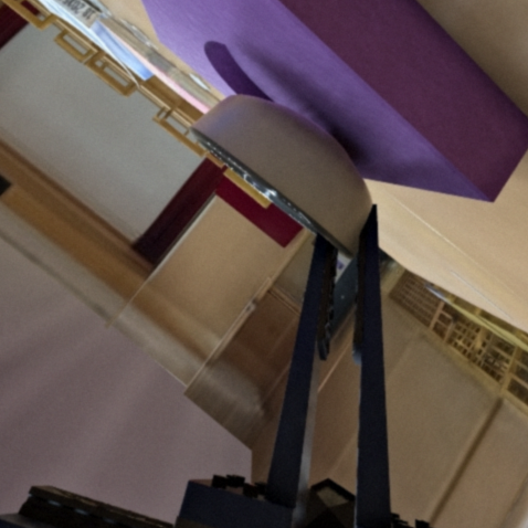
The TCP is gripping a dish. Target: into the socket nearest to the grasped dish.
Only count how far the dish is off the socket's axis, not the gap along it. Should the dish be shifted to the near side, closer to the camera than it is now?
No
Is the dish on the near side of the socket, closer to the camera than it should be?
Yes
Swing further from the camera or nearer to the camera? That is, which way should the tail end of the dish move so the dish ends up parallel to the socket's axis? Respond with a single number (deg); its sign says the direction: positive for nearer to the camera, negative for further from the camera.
-1.4
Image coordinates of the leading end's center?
(311, 136)
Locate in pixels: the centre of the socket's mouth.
(271, 105)
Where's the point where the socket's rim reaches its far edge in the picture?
(266, 120)
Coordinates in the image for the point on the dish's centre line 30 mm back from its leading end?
(271, 186)
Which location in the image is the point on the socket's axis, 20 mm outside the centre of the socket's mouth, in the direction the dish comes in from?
(245, 136)
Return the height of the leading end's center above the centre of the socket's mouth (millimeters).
2 mm
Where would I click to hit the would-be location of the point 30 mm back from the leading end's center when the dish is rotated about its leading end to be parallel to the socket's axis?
(272, 187)
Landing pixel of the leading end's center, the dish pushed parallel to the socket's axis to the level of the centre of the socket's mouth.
(313, 133)
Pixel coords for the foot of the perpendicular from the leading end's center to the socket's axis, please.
(269, 107)
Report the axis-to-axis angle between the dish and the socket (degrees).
1.4 degrees
